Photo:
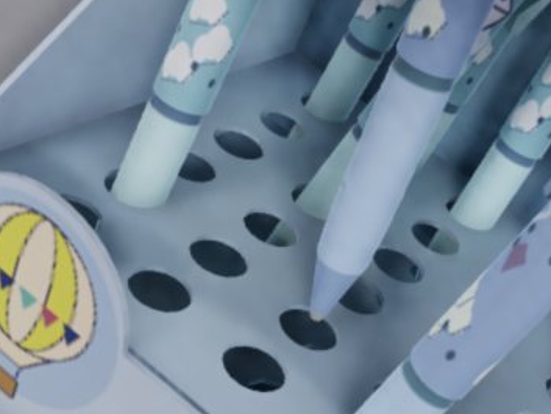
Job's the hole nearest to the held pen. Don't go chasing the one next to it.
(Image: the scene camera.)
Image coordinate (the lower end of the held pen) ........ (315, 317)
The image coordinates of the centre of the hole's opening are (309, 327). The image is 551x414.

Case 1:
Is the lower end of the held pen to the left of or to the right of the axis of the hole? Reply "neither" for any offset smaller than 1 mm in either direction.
neither

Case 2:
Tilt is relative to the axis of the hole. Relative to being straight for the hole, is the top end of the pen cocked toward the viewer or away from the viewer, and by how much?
Away from the viewer, 3.0°

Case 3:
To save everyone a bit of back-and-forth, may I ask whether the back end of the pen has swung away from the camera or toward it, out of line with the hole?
Away
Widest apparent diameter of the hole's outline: 64 px
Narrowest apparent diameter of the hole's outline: 39 px
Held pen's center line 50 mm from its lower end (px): (422, 75)
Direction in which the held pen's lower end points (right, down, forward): [-0.35, 0.77, 0.53]
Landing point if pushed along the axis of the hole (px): (309, 329)
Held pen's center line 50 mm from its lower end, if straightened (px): (429, 85)
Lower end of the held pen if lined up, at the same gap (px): (315, 315)
